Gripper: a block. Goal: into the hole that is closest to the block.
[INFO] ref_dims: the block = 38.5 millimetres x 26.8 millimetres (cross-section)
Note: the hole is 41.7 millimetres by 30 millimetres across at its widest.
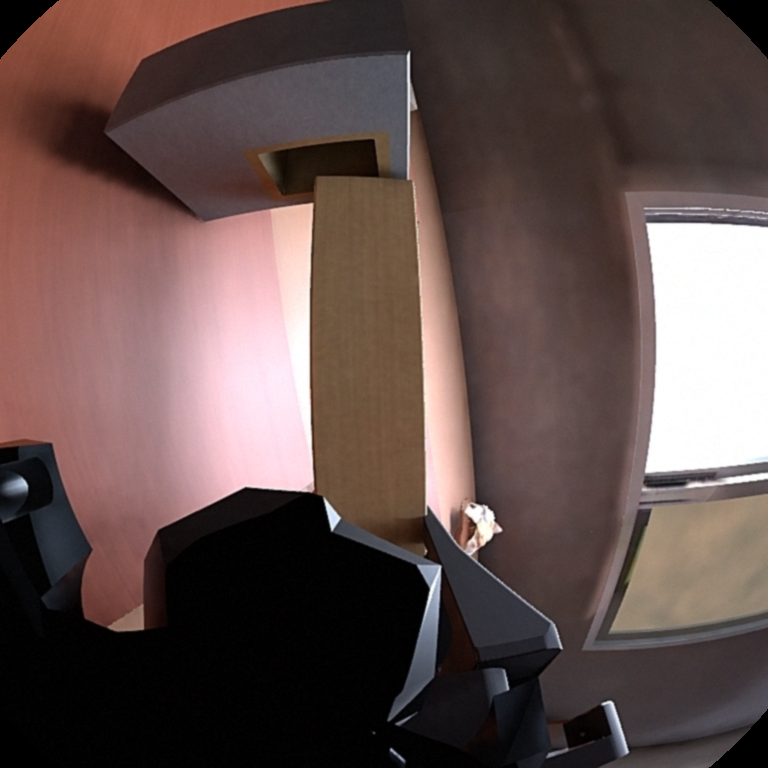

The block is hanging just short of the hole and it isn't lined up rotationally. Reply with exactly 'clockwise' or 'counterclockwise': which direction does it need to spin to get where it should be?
counterclockwise
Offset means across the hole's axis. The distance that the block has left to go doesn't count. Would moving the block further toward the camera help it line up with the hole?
Yes
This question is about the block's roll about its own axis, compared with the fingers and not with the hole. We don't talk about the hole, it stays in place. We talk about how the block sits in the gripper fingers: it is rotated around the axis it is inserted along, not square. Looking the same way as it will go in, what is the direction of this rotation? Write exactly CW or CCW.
CW
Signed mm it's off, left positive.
-15.9 mm
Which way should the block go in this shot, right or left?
It should go left.
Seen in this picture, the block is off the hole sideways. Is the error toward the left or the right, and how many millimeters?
Toward the right, 15.9 mm
